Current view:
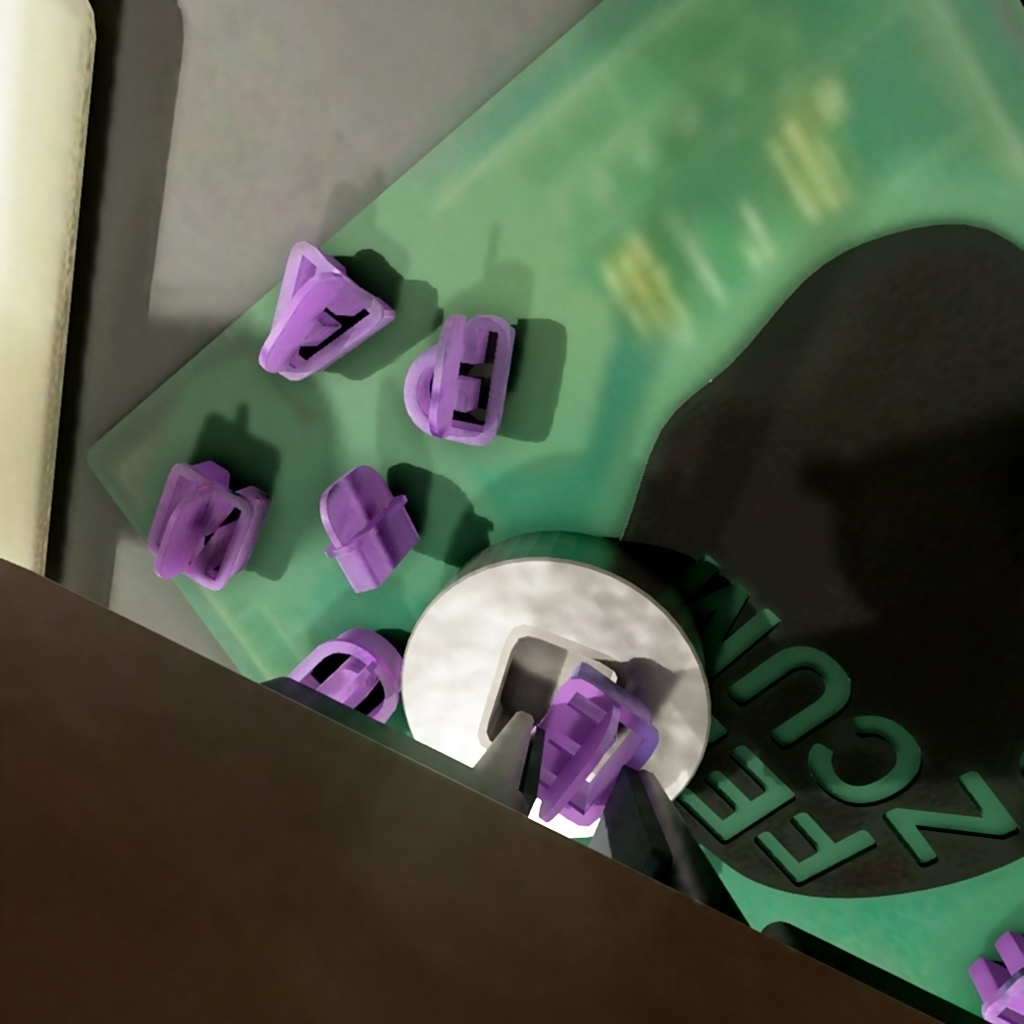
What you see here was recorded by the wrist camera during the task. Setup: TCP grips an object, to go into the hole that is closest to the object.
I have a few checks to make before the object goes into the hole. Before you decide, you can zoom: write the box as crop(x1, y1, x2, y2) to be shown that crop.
crop(400, 600, 770, 970)
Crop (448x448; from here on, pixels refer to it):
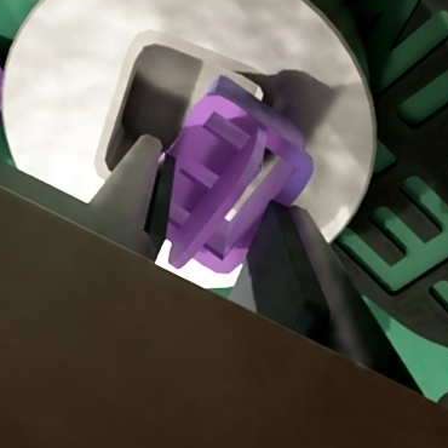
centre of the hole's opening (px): (179, 129)
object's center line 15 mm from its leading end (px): (215, 198)
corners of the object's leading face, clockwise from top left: (219, 71), (308, 133), (231, 229), (146, 169)
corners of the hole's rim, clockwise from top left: (143, 36), (269, 86), (213, 217), (96, 168)
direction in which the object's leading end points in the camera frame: [0.21, -0.18, 0.96]
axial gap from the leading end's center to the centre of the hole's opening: 0.3 cm
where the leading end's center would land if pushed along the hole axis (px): (227, 141)
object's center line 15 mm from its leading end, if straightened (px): (215, 205)

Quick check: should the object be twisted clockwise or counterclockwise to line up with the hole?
counterclockwise

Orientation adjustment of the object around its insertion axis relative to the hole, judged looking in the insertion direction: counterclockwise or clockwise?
counterclockwise

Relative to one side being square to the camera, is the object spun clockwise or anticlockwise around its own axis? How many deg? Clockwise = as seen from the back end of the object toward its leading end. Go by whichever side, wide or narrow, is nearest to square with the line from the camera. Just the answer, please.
clockwise, 23°

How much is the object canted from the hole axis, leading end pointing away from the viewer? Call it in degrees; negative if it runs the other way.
+4

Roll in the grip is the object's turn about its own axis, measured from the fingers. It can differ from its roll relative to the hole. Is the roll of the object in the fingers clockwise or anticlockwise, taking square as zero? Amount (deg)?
clockwise, 11°
